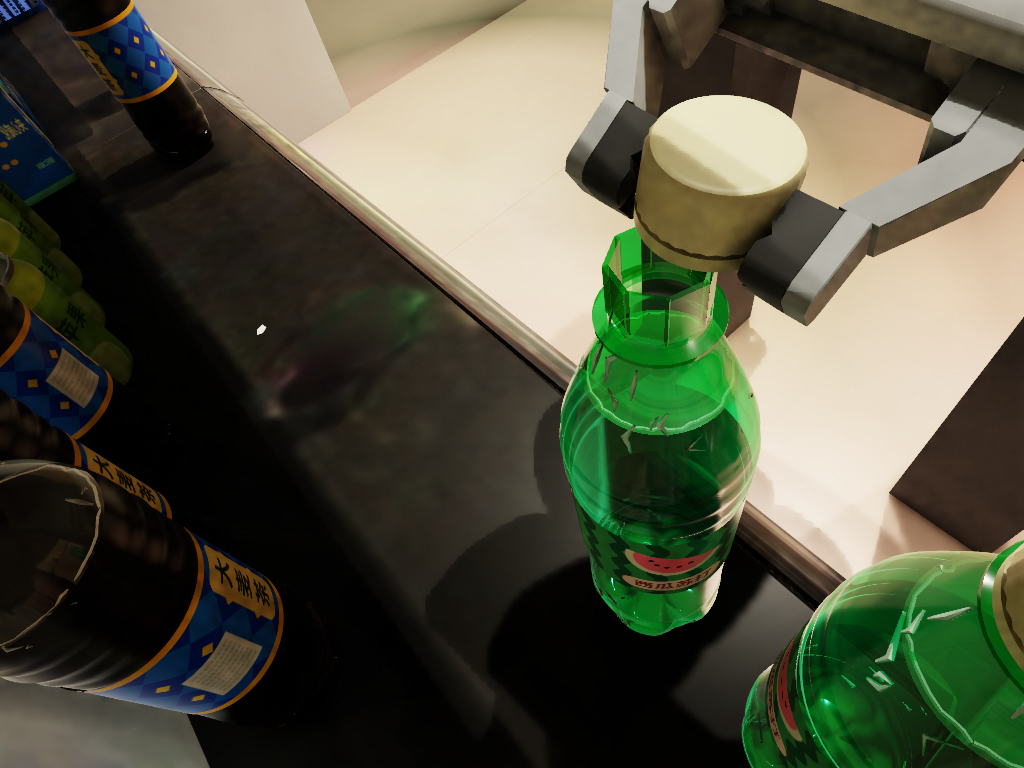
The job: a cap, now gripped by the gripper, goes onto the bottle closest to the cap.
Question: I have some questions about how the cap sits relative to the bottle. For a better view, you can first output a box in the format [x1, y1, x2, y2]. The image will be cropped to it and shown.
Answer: [560, 30, 910, 380]
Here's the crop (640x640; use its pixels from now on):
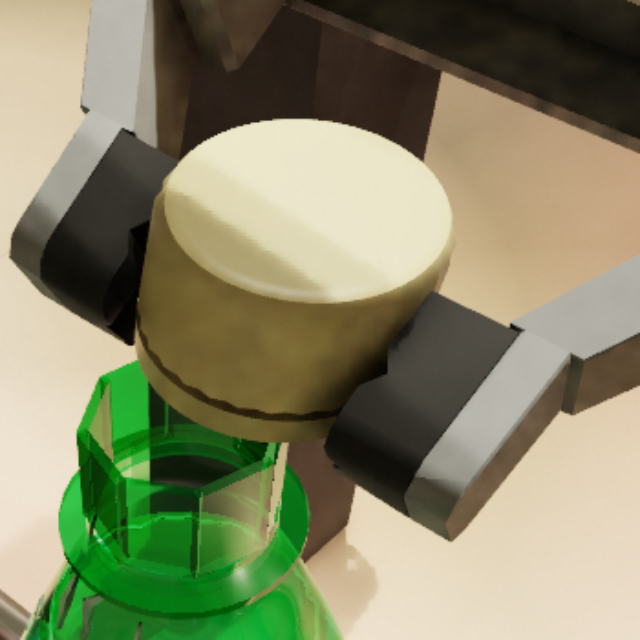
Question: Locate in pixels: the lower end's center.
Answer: [268, 341]
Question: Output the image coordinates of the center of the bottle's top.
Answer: [184, 418]
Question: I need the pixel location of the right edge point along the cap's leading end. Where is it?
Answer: [408, 352]
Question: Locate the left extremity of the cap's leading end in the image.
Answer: [134, 330]
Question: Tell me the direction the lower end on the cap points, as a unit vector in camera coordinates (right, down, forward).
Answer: [0.07, 0.51, 0.86]
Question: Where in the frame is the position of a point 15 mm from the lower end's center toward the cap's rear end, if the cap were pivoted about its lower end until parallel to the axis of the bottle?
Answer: [279, 230]
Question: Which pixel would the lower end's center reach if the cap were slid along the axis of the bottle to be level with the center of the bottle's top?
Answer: [264, 389]
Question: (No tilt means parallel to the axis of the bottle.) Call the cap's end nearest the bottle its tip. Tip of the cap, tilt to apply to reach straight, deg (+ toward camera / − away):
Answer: 1.8°
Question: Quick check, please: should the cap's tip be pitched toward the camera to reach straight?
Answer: Yes
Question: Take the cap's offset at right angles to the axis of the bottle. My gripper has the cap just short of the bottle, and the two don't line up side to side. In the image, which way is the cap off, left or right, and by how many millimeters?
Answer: Right, 9.1 mm
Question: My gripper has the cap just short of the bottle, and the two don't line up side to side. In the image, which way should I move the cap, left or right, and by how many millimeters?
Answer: Left, 9.1 mm
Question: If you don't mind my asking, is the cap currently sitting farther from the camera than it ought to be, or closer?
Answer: farther
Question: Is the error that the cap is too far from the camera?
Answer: Yes
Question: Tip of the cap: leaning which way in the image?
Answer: Left
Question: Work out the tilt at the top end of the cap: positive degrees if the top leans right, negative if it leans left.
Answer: +7.0°
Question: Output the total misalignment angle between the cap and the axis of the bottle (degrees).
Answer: 7.2 degrees
